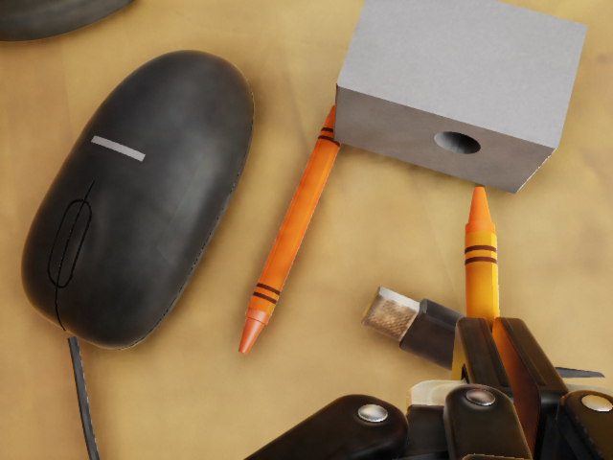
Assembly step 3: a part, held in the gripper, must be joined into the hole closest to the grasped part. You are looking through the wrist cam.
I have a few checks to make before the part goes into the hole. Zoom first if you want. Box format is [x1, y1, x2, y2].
[400, 120, 600, 320]
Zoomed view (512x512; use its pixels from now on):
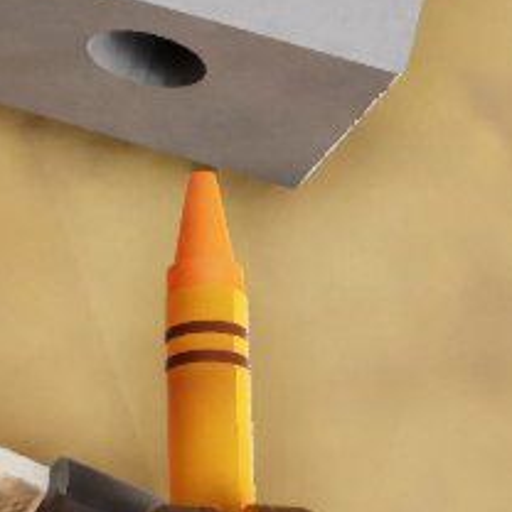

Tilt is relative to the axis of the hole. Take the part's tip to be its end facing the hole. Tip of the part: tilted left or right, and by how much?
Left by 15°

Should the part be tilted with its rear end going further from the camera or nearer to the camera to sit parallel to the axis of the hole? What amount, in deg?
5° further

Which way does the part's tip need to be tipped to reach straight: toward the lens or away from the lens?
Toward the lens, by 5°.

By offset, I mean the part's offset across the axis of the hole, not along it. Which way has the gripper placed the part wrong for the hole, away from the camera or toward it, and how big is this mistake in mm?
Toward the camera, 1.3 mm.

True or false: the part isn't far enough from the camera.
True
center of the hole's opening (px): (146, 59)
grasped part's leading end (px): (201, 173)
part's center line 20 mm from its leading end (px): (206, 356)
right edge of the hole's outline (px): (206, 73)
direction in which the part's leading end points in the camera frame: [0.07, -0.93, 0.37]
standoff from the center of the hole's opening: 11.5 mm
